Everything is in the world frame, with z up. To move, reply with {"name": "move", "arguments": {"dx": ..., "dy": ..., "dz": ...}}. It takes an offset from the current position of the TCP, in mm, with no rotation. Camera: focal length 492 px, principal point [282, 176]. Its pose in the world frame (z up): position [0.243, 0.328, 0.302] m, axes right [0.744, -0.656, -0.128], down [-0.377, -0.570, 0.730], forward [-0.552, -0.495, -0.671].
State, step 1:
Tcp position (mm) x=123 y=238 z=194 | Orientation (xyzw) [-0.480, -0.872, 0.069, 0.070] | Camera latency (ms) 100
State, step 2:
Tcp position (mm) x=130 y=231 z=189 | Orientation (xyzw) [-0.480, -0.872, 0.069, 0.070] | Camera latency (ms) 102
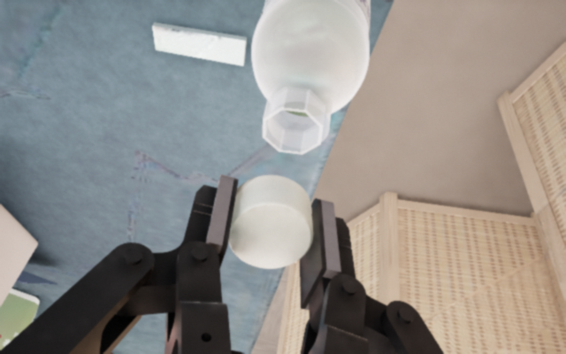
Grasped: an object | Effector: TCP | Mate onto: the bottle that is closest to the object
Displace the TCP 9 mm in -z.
{"name": "move", "arguments": {"dx": 0, "dy": 0, "dz": -9}}
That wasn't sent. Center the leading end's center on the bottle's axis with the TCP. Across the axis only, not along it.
{"name": "move", "arguments": {"dx": 12, "dy": 6, "dz": 0}}
